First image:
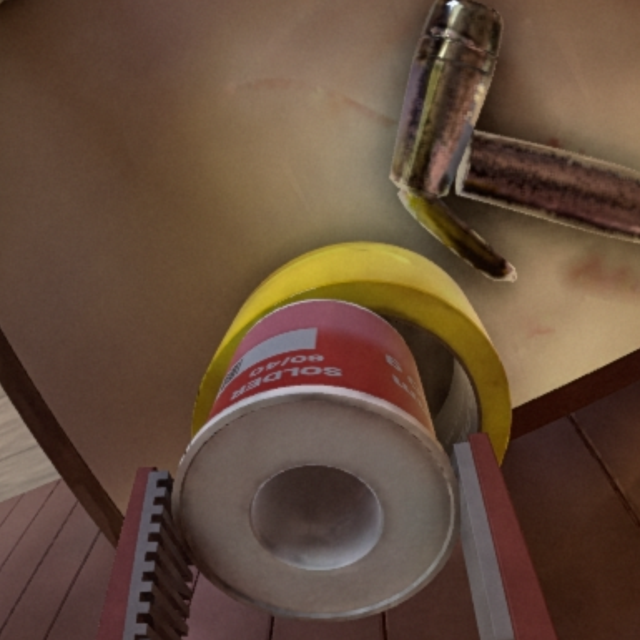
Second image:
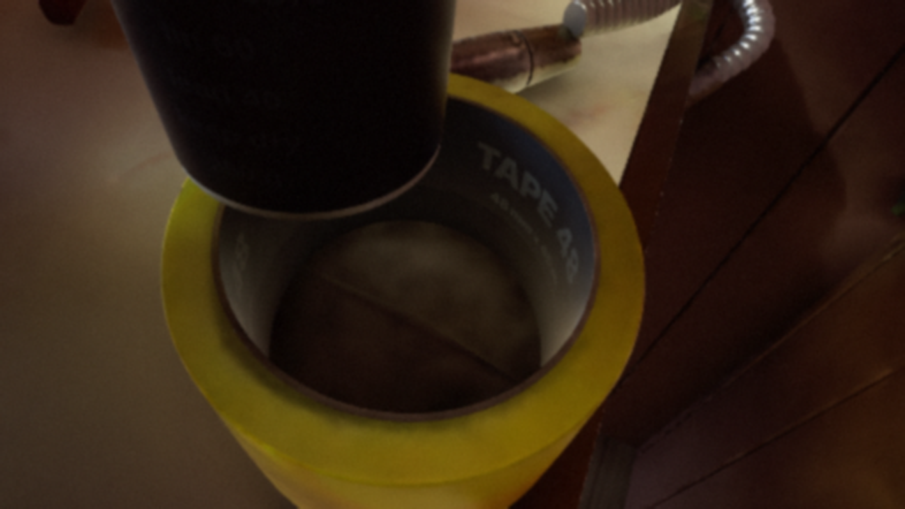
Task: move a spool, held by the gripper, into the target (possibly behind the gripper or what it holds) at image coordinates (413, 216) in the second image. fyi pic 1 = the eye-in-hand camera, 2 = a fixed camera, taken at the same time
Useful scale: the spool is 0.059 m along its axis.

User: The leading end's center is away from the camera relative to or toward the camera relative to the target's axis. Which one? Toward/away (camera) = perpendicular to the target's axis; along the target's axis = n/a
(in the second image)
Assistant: away
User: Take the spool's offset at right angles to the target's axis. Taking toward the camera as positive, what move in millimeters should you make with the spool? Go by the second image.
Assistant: 16.0 mm
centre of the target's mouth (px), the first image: (350,442)
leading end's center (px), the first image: (323,389)
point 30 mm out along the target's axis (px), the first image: (350,500)
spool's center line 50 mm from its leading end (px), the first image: (317,497)
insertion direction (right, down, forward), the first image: [-0.02, -0.29, 0.96]
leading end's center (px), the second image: (313,122)
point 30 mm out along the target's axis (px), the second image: (418,94)
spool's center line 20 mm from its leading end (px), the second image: (300,28)
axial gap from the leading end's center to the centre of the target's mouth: 11.9 mm
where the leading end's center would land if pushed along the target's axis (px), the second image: (320,166)
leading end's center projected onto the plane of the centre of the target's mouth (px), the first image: (325,372)
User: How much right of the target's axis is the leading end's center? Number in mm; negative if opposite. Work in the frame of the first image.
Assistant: -8.6
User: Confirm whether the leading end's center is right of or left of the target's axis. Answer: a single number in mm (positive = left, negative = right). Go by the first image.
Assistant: 8.6
